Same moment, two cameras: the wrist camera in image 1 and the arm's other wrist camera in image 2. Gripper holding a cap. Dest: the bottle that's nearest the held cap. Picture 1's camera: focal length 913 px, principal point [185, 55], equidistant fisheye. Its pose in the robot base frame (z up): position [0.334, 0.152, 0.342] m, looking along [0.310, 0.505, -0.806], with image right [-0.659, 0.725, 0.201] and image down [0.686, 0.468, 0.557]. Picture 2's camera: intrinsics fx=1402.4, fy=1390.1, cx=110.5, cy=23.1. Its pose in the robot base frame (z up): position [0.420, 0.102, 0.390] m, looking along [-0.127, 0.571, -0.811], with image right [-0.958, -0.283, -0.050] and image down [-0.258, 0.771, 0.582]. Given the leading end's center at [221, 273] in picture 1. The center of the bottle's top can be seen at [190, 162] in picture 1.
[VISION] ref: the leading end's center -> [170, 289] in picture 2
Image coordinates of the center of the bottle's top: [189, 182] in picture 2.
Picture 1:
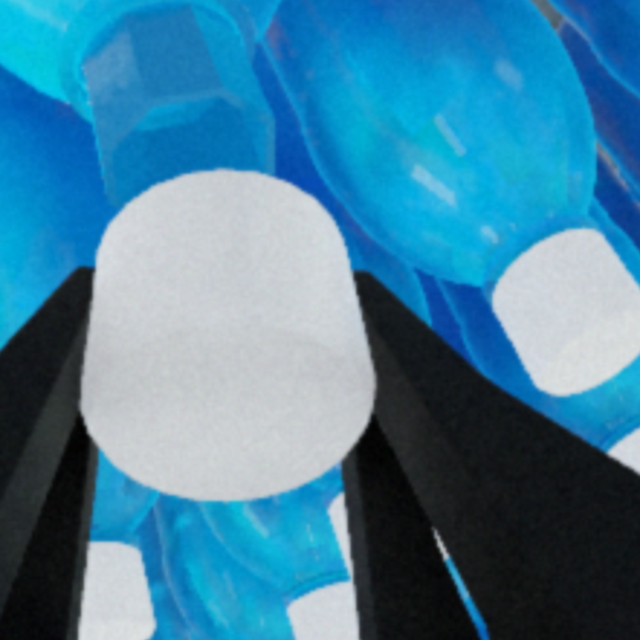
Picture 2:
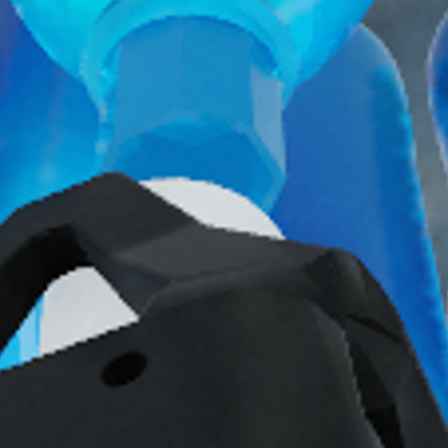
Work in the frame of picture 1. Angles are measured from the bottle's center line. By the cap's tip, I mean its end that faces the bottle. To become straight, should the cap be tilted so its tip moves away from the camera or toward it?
It should be tilted so its tip moves toward the camera.
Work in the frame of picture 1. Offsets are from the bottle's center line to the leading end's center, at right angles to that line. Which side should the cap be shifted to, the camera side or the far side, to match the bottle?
The camera side, 2.3 mm.
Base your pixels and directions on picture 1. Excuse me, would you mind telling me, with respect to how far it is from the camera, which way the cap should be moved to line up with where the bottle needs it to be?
Nearer the camera
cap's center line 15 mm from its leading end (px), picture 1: [226, 360]
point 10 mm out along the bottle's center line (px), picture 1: [207, 213]
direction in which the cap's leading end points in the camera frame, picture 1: [0.00, -0.44, 0.90]
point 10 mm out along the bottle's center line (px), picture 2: [188, 235]
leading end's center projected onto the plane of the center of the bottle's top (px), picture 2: [172, 188]
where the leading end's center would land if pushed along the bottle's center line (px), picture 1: [190, 175]
